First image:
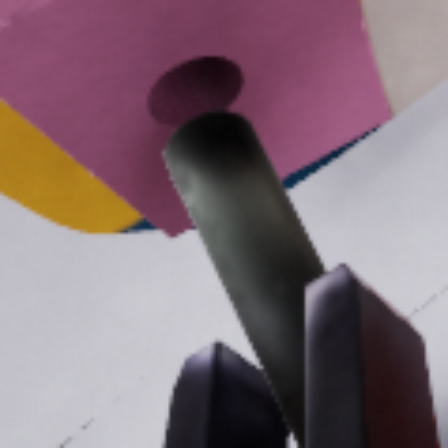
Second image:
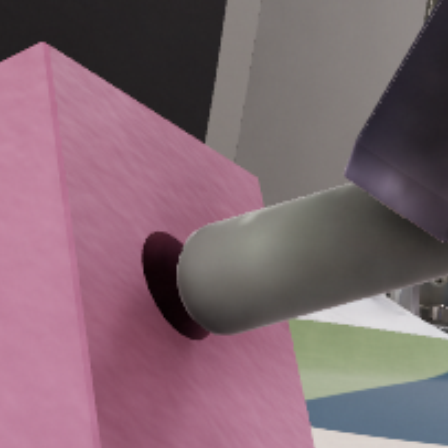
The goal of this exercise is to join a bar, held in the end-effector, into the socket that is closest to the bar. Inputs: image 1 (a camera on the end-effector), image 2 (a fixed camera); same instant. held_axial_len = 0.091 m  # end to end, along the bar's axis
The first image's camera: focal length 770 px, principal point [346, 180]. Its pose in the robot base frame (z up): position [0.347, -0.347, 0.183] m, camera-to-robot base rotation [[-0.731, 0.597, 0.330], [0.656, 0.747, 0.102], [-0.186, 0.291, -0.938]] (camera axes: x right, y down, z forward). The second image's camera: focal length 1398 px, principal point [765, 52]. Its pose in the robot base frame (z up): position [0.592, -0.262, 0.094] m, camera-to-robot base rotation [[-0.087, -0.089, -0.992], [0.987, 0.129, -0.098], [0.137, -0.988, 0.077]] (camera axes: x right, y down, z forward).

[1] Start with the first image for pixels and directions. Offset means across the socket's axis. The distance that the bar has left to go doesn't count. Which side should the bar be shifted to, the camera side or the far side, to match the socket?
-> The camera side, 2.9 mm.

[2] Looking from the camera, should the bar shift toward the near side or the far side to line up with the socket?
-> Near side

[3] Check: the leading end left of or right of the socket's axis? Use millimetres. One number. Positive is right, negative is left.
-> -1.8

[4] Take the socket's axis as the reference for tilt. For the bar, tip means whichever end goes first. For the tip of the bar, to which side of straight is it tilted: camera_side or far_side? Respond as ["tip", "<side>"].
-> ["tip", "camera_side"]
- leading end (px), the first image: [198, 121]
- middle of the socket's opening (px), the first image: [196, 93]
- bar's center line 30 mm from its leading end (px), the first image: [277, 283]
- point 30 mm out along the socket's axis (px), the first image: [270, 243]
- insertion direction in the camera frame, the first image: [-0.45, -0.78, 0.43]
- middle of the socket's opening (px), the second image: [179, 285]
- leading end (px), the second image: [192, 287]
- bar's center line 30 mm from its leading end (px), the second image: [385, 233]
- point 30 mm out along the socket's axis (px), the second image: [364, 195]
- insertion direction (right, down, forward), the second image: [-0.90, 0.43, 0.04]
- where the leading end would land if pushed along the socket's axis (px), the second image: [172, 297]
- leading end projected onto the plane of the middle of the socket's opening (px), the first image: [191, 107]

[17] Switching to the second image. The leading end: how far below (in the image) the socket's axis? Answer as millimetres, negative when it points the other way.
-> 1.1
